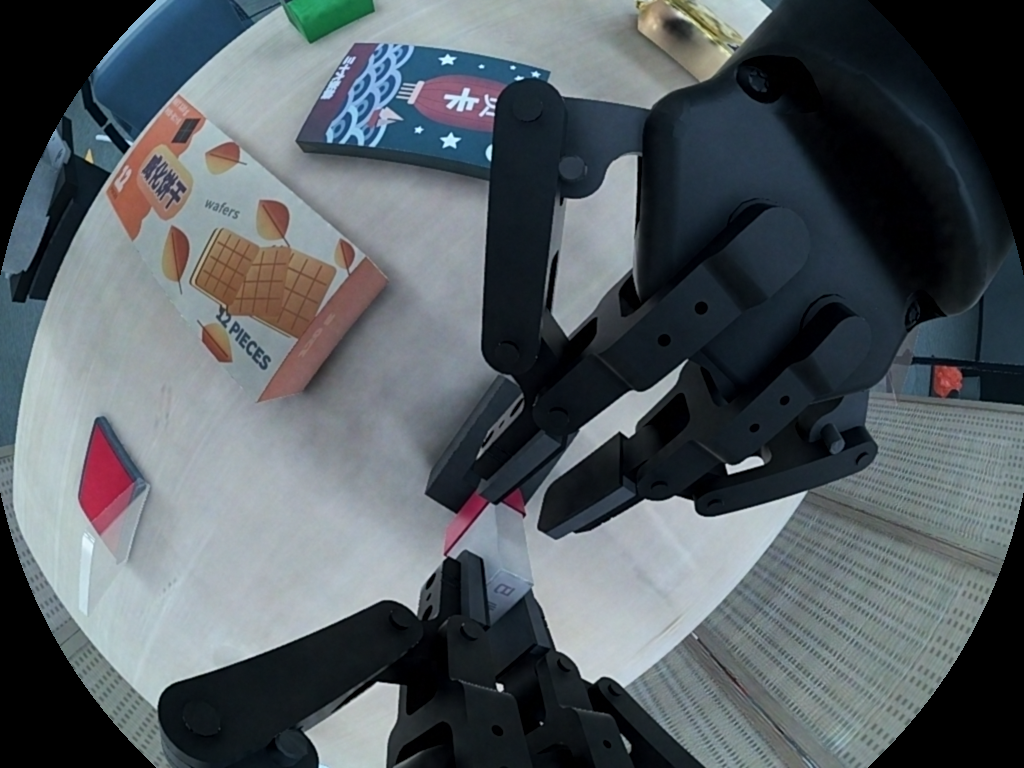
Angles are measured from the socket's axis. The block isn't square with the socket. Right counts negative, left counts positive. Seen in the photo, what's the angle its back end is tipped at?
3°

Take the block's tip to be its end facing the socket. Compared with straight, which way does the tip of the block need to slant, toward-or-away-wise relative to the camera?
Away from the camera

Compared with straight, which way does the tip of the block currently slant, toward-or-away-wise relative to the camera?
Toward the camera

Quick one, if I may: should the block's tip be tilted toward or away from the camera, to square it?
Away

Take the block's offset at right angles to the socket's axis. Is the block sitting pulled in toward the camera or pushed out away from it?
Pushed out away from the camera, 23 mm.

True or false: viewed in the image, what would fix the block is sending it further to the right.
True

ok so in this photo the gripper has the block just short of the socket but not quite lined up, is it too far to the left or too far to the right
too far to the left

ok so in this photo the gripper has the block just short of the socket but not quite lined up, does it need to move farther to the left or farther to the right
farther to the right
